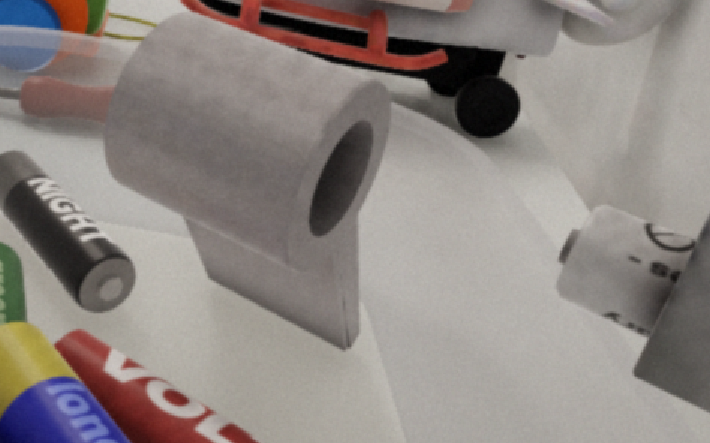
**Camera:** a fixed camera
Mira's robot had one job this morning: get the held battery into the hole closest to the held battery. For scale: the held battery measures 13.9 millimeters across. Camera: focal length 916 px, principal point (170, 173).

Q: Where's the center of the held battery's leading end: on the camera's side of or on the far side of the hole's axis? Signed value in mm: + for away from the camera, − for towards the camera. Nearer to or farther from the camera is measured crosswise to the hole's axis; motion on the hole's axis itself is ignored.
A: -4.5
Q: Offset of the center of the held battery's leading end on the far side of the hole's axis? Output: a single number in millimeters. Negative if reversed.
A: -4.5
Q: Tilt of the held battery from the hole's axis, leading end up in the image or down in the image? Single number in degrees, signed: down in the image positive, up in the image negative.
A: -1
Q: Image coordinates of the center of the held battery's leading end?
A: (566, 245)
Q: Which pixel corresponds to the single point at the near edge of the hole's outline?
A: (321, 171)
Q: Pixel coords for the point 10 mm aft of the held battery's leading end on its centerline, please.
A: (643, 278)
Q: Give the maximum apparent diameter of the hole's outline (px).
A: 128
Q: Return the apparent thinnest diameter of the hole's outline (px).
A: 41
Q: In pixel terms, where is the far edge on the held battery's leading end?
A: (569, 247)
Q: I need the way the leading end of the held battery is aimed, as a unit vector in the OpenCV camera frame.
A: [-0.79, -0.39, 0.47]
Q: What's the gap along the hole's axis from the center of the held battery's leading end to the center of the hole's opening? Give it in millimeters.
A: 33.7 mm
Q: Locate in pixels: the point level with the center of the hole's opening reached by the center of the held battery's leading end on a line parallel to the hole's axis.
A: (343, 152)
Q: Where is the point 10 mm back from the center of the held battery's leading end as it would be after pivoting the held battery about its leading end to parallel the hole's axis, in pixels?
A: (643, 277)
